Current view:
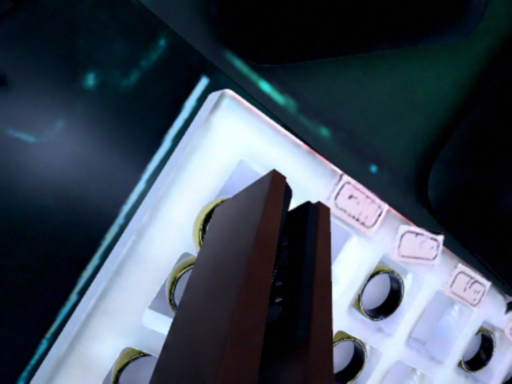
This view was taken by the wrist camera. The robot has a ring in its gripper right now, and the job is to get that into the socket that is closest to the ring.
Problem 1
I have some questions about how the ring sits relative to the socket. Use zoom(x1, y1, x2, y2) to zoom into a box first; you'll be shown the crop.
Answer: zoom(80, 100, 360, 380)
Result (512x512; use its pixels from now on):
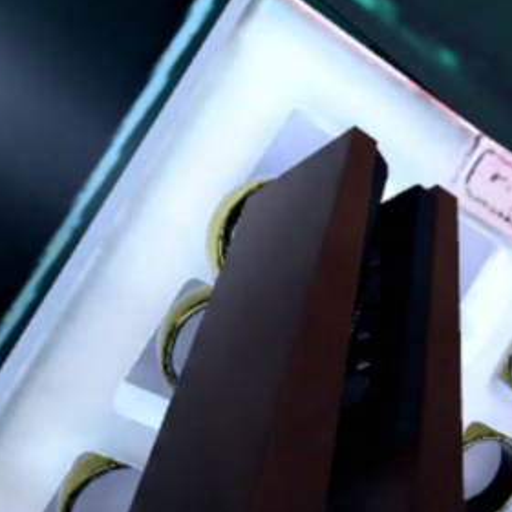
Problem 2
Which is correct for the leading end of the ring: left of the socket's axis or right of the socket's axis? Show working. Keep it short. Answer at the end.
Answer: Leading end at [267, 241], socket at [315, 204]
Gap along the axis ≈ 3.9 mm
Pushed straight in, it lands at [262, 235]
Its miss has a component of 54.2 px left
Scale that way ≈ 5.26 px/mm
Offset = 54.2 / 5.26 = 10.3 mm
Final answer: left
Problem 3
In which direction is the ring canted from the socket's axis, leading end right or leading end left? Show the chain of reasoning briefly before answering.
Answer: Leading end at [267, 241]
10 mm back along its center line: [291, 250]
If it were straight, that would be at [284, 257]
The difference has a component of 8.0 px right
At about 5.91 px/mm, that's 8.0 / 5.91 = 1.4 mm
Its back end leans asin(1.4 / 10) = 8° that way, so its leading end points left
Final answer: left
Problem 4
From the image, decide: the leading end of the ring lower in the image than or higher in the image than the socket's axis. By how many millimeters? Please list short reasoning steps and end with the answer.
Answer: Leading end at [267, 241], socket at [315, 204]
Gap along the axis ≈ 3.9 mm
Pushed straight in, it lands at [262, 235]
Its miss has a component of 25.9 px down in the image
Scale that way ≈ 5.31 px/mm
Offset = 25.9 / 5.31 = 4.9 mm
Final answer: lower, 4.9 mm
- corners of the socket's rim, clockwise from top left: [295, 102], [408, 177], [334, 298], [214, 233]
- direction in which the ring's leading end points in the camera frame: [-0.46, -0.06, 0.89]
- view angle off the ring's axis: 25°
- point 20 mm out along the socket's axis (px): [357, 232]
